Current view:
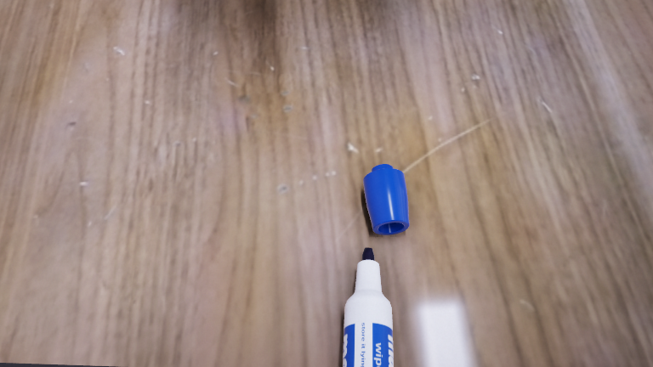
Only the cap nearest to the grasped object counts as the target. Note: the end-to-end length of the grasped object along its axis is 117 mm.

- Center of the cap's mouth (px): [391, 228]
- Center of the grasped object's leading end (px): [367, 246]
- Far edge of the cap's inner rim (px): [391, 233]
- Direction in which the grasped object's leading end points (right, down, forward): [0.05, -0.81, 0.59]
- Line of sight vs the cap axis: 68°
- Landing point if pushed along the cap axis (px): [365, 234]
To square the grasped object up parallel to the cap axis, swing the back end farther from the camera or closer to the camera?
Farther
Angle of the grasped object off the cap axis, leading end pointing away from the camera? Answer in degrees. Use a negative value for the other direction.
9
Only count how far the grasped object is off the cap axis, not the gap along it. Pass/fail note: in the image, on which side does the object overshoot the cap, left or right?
Left
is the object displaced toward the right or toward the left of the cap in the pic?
toward the left
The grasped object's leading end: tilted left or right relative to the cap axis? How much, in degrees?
Right, 6°
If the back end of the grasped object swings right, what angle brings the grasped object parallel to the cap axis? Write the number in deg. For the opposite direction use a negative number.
6
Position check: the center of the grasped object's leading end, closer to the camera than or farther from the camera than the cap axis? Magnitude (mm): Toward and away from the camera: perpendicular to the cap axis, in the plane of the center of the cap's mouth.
Farther, 3.3 mm
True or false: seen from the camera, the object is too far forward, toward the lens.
False
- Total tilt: 11°
